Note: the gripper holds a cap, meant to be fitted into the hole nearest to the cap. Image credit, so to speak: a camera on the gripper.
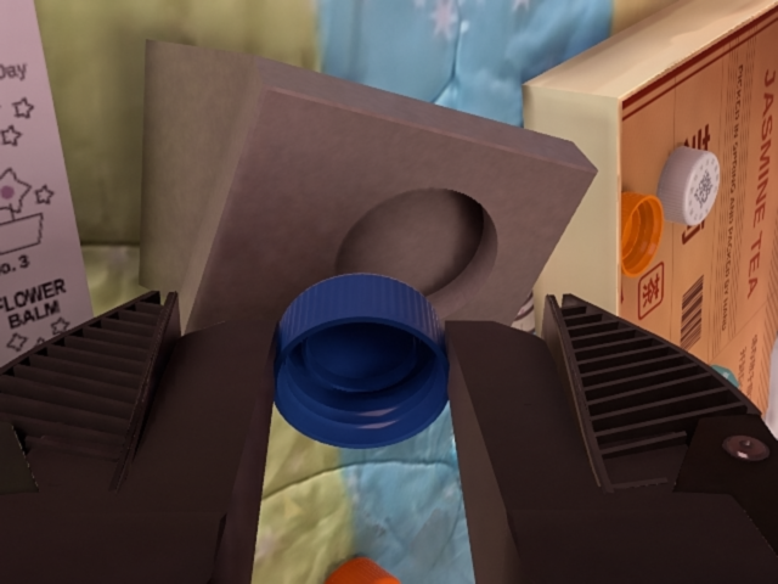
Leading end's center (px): x=360, y=335
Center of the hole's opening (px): x=417, y=262
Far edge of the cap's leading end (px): x=385, y=391
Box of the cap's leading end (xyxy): [279, 269, 442, 394]
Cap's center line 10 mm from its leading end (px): x=361, y=371
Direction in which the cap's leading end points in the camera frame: [-0.04, -0.61, 0.79]
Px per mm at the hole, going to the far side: 3.9
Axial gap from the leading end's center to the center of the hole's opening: 11.8 mm
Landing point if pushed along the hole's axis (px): x=347, y=297
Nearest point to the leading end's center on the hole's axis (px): x=435, y=297
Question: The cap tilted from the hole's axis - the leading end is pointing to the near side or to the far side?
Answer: Far side
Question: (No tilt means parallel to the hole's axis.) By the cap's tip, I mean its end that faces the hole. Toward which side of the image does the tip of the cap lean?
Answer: Right
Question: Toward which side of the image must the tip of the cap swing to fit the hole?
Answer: Left
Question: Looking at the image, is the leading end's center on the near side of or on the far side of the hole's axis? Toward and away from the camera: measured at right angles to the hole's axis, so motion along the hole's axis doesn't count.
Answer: Far side
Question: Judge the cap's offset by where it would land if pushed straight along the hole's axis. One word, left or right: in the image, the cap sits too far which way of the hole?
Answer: left
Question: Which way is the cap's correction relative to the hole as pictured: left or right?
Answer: Right
